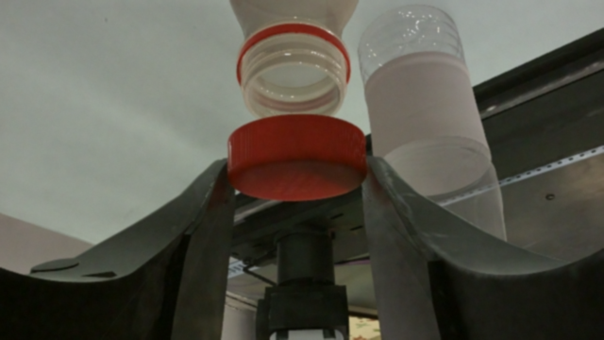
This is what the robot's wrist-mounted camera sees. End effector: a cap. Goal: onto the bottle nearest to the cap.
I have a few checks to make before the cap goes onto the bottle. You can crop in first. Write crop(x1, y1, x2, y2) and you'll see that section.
crop(170, 0, 460, 290)
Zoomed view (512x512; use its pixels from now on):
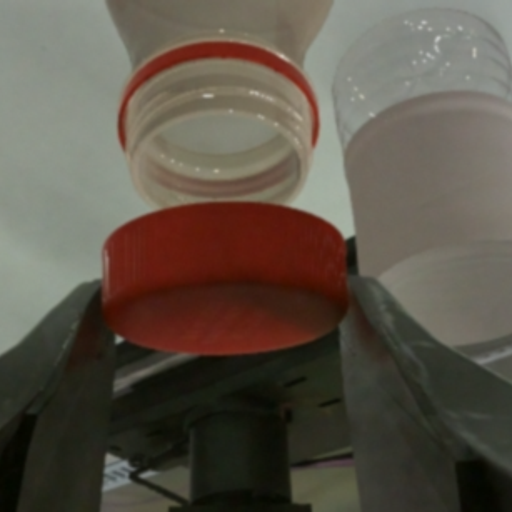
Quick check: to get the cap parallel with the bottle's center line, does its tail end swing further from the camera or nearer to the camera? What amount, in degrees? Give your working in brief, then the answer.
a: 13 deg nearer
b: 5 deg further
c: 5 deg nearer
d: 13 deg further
If it were straight, the cap would be seen about 54° from end-on
It's seen about 67° from end-on
Its tail end leans 67 - 54 = 13° further from the camera, so its leading end points nearer to the camera
So: a
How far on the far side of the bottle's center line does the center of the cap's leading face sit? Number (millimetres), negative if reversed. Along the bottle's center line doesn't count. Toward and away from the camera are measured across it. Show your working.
Leading end at (223, 254), bottle at (219, 174)
Gap along the axis ≈ 26.4 mm
Pushed straight on, it lands at (221, 137)
Its miss has a component of 37.0 px nearer to the camera
Scale that way ≈ 3.67 px/mm
Offset = 37.0 / 3.67 = 10.1 mm
So: -10.1
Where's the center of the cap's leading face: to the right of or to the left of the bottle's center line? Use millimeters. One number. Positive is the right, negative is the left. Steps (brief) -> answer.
Leading end at (223, 254), bottle at (219, 174)
Gap along the axis ≈ 26.4 mm
Pushed straight on, it lands at (221, 137)
Its miss has a component of 3.0 px to the right
Scale that way ≈ 5.33 px/mm
Offset = 3.0 / 5.33 = 0.6 mm
So: 0.6
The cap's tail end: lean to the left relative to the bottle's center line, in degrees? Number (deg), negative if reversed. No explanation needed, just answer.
-1
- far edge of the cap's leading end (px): (224, 295)
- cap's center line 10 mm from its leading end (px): (225, 311)
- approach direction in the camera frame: [-0.02, -0.84, 0.55]
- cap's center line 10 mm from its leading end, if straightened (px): (224, 305)
